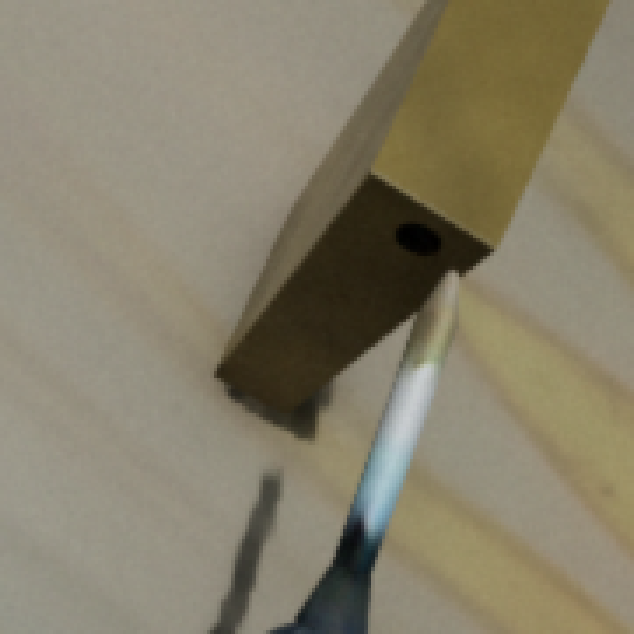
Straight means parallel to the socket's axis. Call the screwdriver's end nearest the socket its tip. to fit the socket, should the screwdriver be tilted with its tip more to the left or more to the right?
right
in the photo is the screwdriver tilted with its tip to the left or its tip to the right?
left
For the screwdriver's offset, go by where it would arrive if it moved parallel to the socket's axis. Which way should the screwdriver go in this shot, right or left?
It should go left.
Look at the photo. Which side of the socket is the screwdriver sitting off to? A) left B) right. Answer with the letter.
B
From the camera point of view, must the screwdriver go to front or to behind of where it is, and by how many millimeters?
To behind, 8.0 mm
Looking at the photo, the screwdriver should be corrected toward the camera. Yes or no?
No
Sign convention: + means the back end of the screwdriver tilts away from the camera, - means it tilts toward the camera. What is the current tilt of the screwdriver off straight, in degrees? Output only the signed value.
+9
